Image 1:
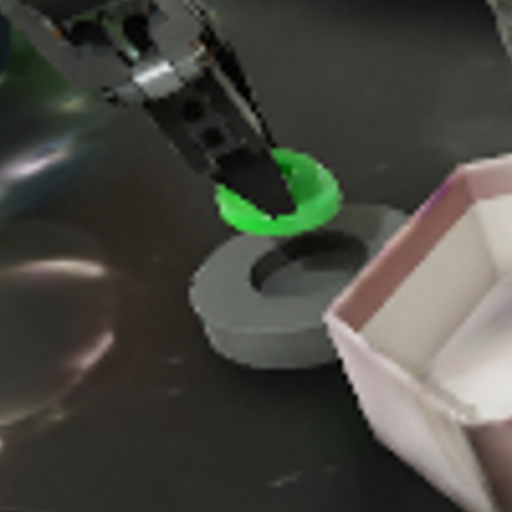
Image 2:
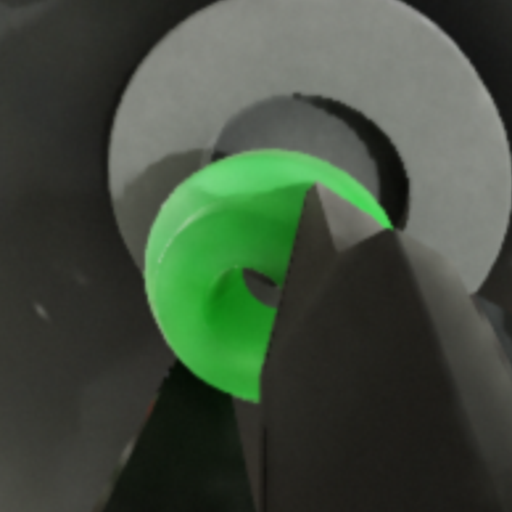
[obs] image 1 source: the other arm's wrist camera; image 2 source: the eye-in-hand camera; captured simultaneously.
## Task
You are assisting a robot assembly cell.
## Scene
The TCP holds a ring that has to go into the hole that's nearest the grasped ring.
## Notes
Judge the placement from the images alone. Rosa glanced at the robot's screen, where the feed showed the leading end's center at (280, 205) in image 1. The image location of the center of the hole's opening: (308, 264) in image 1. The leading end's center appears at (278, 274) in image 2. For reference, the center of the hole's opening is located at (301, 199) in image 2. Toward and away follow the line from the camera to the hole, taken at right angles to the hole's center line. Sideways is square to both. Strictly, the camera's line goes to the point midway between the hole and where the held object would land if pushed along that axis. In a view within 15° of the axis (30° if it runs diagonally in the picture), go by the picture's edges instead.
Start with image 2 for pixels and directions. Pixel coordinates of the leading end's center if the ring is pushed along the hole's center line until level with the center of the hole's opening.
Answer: (303, 204)
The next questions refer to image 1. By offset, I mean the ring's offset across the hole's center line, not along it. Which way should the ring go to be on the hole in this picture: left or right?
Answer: right
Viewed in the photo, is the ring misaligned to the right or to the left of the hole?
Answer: Left
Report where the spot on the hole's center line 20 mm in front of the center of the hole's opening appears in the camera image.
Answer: (286, 212)
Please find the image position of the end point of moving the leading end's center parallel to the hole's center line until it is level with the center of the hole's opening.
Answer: (305, 264)
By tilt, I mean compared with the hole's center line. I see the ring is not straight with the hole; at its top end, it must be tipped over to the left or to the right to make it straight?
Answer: It must be tipped to the left.
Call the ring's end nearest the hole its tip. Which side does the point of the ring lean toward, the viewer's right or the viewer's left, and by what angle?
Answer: The viewer's left, 10.8°
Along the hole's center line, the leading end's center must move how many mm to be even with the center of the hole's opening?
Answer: 22.7 mm
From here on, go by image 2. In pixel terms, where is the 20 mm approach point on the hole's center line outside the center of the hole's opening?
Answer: (279, 258)
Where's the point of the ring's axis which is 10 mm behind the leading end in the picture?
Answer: (253, 302)
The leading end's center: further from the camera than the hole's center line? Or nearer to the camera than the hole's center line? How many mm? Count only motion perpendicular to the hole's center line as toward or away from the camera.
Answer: further, 0.6 mm
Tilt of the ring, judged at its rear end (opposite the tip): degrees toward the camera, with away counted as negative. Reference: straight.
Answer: 7.2°
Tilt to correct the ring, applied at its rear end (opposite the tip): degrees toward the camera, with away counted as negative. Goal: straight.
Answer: -7.2°
